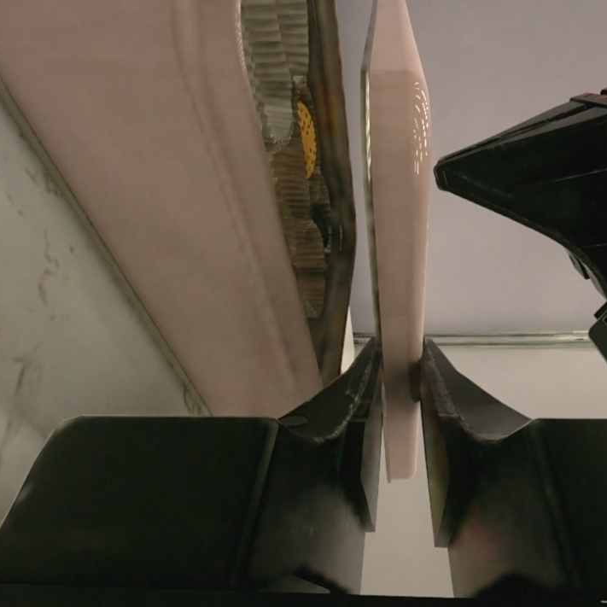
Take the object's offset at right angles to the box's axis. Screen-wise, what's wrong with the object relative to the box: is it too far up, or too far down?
It's too far down on the screen.
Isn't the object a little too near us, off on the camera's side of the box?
Yes
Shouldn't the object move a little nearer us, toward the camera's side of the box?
No
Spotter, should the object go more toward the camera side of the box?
No
